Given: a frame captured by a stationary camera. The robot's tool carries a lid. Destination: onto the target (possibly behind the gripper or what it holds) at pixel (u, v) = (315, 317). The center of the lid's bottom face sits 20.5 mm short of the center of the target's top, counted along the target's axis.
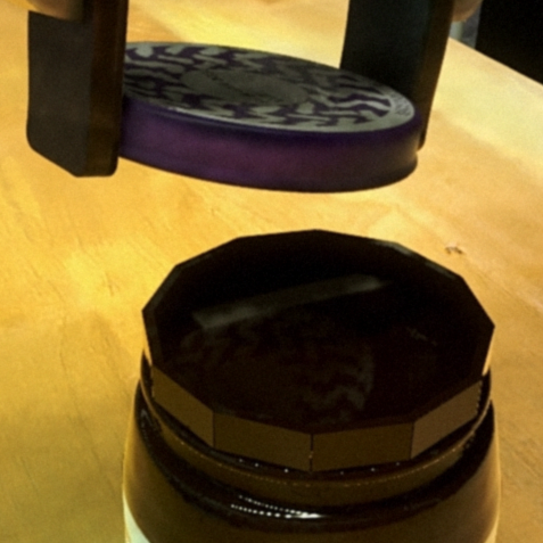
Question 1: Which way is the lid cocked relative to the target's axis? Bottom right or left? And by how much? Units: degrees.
9 deg left

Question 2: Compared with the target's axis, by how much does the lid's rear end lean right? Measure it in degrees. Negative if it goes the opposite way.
+9

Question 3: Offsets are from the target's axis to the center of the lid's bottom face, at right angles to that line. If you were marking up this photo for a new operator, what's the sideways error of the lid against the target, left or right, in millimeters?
Left, 14.6 mm

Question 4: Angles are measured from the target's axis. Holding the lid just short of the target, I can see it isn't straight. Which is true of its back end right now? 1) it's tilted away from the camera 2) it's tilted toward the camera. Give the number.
1

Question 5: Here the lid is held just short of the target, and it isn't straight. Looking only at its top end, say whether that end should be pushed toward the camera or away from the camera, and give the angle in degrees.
Toward the camera, 11°

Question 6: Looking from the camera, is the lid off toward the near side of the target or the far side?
Far side

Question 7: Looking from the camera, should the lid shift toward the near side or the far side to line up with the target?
Near side

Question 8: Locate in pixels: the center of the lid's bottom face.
[237, 132]

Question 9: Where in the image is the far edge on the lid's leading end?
[238, 92]

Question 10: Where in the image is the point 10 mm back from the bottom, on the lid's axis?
[245, 80]

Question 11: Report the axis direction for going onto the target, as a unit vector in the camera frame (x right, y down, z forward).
[0.03, 0.84, 0.54]

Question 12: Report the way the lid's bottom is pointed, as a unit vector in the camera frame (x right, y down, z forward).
[-0.14, 0.92, 0.38]

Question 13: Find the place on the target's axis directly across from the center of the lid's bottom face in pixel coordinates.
[320, 214]

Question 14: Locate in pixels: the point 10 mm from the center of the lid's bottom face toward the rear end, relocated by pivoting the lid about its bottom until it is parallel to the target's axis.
[237, 82]

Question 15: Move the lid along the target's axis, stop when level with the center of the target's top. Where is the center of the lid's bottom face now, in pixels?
[238, 227]
